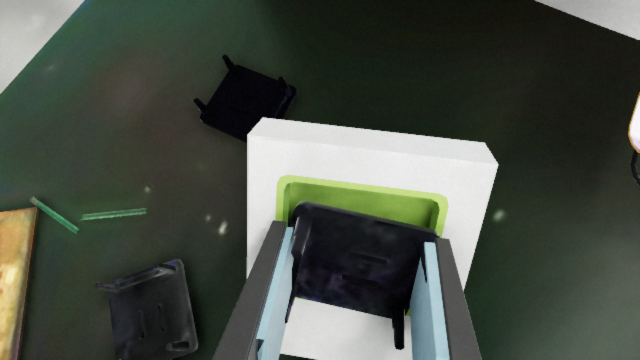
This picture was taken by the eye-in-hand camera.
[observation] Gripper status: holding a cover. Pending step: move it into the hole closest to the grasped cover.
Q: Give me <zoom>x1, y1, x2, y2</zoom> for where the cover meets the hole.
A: <zoom>150, 20, 490, 360</zoom>
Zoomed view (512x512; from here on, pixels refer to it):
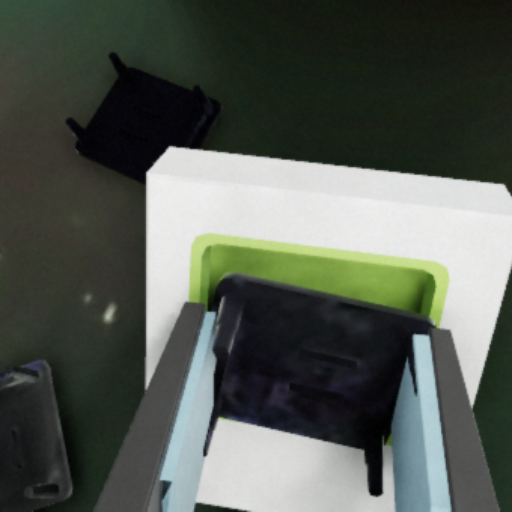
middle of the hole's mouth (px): (307, 345)
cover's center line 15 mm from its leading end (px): (304, 416)
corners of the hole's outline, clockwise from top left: (201, 241), (439, 271), (402, 439), (194, 408)
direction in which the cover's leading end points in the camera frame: [0.11, -0.54, 0.84]
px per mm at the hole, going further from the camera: 3.8
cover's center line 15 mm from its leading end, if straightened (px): (303, 408)
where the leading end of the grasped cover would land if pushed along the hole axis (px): (309, 349)

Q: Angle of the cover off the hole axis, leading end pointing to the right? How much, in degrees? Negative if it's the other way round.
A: -1.4

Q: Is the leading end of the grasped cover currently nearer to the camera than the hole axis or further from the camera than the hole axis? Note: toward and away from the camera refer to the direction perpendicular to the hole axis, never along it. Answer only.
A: further

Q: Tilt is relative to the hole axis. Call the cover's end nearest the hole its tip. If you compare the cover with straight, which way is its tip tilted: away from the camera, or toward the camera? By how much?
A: Toward the camera, 7.9 degrees

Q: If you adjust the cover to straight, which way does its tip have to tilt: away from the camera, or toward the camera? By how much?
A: Away from the camera, 7.9 degrees

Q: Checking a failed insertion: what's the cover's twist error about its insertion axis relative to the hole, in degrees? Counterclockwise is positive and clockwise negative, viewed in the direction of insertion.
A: -7.5°

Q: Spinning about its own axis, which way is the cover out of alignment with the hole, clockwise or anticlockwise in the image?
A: It's out clockwise.

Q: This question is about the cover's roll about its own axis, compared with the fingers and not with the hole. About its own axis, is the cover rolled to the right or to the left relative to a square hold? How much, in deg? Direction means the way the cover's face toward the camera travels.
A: right, 8.7 deg

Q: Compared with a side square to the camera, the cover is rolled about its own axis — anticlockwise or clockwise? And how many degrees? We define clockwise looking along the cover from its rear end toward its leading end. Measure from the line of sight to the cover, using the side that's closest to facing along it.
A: clockwise, 10.5 deg
